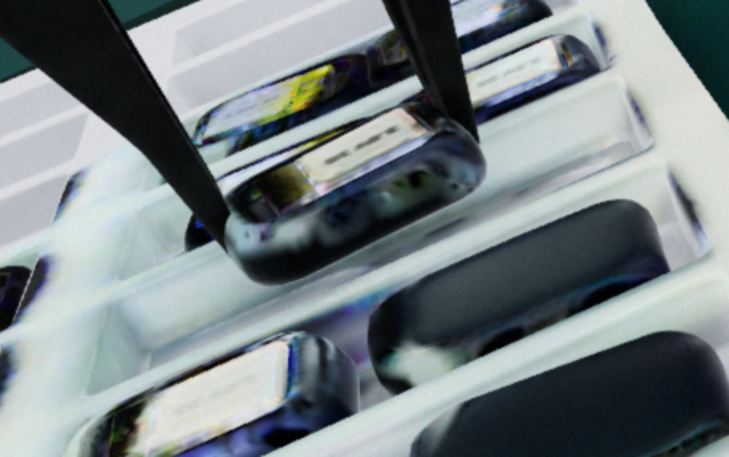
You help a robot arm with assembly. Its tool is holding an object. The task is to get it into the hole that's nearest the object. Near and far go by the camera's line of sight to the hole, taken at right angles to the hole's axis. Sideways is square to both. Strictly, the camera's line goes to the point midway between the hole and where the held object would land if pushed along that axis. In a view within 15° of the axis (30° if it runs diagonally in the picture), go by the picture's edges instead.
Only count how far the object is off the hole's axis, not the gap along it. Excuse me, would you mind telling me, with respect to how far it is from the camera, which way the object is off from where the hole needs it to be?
Too near the camera
